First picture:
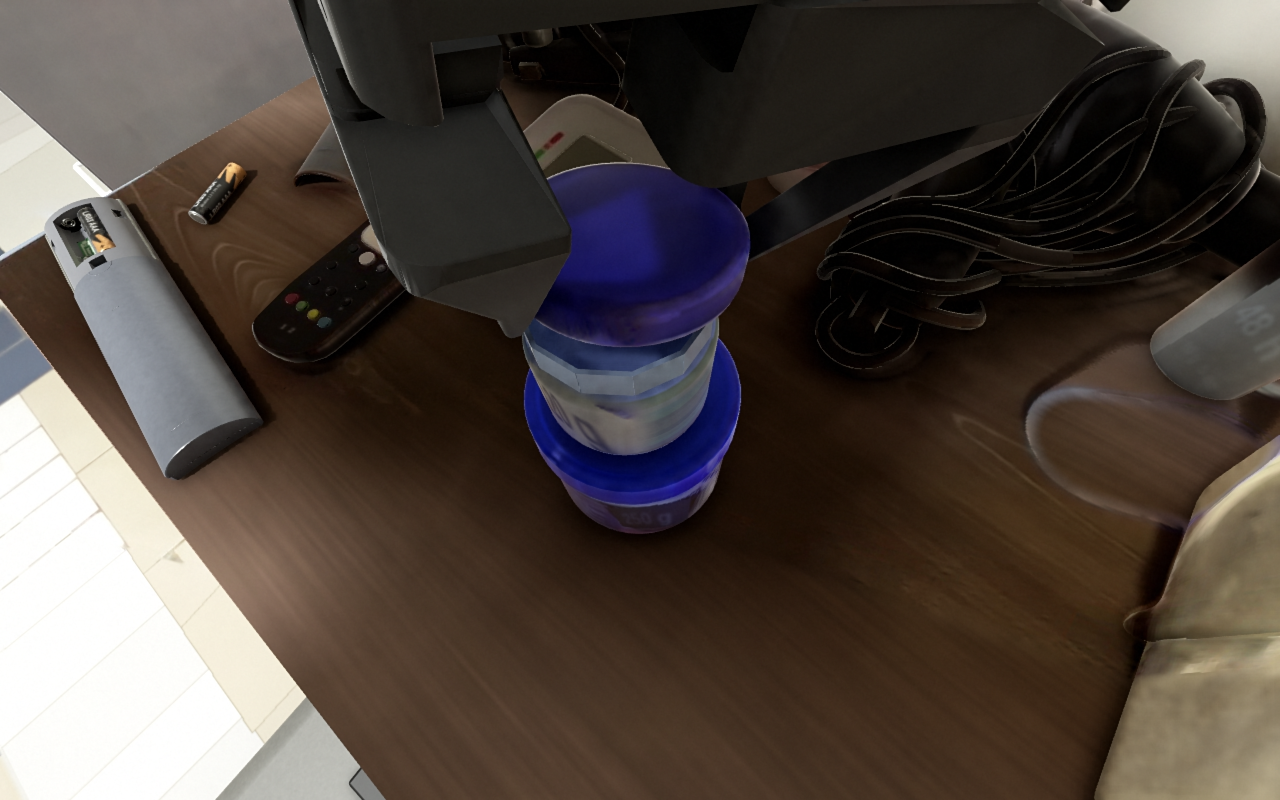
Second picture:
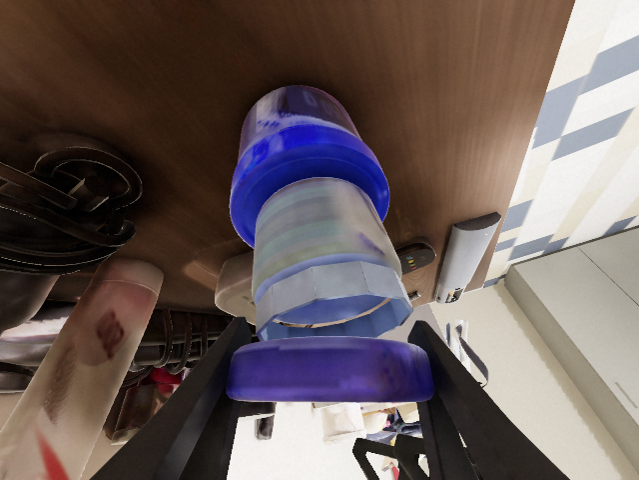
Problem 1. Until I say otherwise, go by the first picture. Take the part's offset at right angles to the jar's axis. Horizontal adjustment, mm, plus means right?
-3.0 mm

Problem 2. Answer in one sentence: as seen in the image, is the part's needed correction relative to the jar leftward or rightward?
Its needed correction is leftward.

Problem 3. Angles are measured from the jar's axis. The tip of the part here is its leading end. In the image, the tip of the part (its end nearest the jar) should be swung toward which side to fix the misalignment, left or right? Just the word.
right

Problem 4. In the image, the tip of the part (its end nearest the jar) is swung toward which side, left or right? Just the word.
left

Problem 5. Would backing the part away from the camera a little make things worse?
Yes

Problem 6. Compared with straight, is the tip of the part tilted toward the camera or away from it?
The tip is tilted 10° toward the camera.

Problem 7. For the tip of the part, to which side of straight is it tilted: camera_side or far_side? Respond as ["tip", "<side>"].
["tip", "camera_side"]
